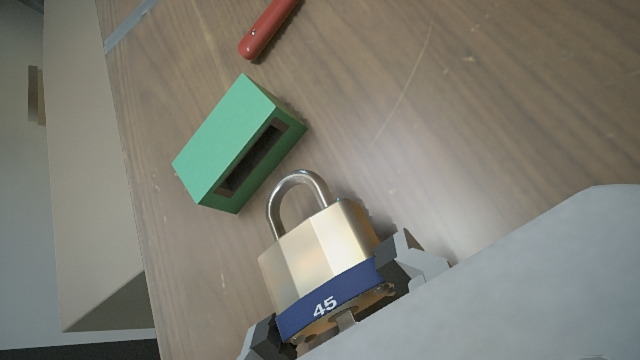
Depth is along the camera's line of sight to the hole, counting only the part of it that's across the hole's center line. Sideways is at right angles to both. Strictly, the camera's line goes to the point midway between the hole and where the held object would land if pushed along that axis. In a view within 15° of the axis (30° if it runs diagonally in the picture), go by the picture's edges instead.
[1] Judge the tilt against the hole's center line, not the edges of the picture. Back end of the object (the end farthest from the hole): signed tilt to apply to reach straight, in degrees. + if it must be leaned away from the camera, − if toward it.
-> -3°
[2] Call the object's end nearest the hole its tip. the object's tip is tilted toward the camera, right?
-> yes
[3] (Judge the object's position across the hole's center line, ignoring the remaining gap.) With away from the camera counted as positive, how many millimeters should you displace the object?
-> 8.6 mm
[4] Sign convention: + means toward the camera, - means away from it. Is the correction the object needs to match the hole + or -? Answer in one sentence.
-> The correction is -.
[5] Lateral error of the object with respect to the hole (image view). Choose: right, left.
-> Right
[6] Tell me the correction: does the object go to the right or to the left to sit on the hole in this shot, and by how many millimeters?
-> To the left, 7.3 millimeters
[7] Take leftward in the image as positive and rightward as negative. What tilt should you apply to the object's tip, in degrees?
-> 14°
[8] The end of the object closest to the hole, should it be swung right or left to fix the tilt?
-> It should be swung left.
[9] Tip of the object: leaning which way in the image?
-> Right
